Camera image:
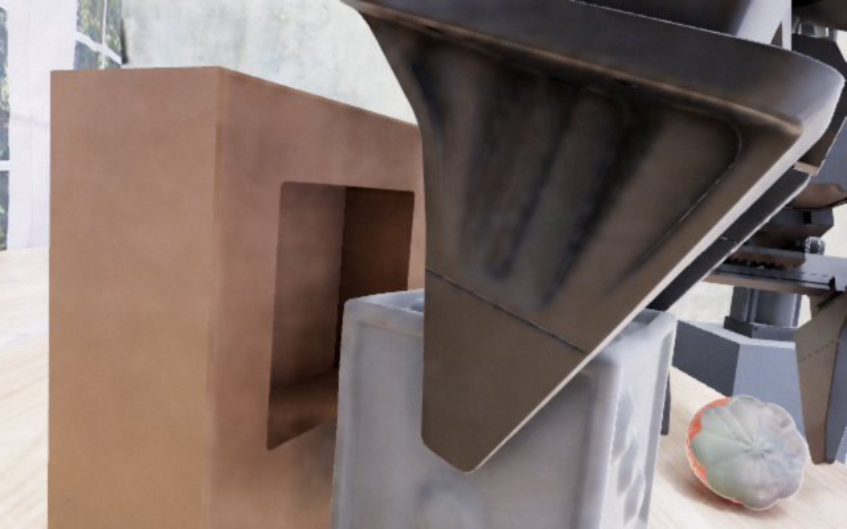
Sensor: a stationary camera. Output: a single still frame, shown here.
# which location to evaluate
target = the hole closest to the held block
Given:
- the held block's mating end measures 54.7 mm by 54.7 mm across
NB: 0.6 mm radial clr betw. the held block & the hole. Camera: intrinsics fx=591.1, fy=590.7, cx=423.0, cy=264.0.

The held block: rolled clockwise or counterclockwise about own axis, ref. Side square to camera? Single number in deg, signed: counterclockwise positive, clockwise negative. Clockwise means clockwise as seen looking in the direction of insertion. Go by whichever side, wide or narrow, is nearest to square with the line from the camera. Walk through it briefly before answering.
Across its leading end, its midline runs from (397, 499) to (414, 285)
Square to the camera, that would run from (372, 508) to (436, 290)
So it's rolled about 23° counterclockwise
Answer: 23
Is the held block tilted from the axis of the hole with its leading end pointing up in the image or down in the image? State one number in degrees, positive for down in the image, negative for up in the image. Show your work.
Leading end at (405, 394)
50 mm back along its center line: (611, 457)
If it were straight, that would be at (615, 449)
The difference has a component of 6.8 px down in the image
At about 5.01 px/mm, that's 6.8 / 5.01 = 1.4 mm
Its back end leans asin(1.4 / 50) = 2° that way, so its leading end points up in the image
Answer: -2
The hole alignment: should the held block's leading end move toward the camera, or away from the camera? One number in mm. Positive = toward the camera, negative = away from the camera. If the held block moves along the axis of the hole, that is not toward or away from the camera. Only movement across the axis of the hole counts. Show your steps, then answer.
Leading end at (405, 394), hole at (351, 302)
Gap along the axis ≈ 13.6 mm
Pushed straight in, it lands at (359, 382)
Its miss has a component of 26.4 px away from the camera
Scale that way ≈ 2.1 px/mm
Offset = 26.4 / 2.1 = 12.6 mm
Answer: 12.6
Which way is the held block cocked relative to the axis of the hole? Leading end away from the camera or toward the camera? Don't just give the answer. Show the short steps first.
Leading end at (405, 394)
50 mm back along its center line: (611, 457)
If it were straight, that would be at (615, 449)
The difference has a component of 2.7 px toward the camera
At about 0.66 px/mm, that's 2.7 / 0.66 = 4.1 mm
Its back end leans asin(4.1 / 50) = 5° that way, so its leading end points away from the camera
Answer: Away
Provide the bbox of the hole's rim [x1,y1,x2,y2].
[266, 180, 415, 452]
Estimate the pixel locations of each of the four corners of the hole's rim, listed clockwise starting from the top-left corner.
(280, 180), (415, 191), (399, 384), (266, 452)
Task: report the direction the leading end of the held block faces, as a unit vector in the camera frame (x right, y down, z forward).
[-0.84, -0.14, 0.52]
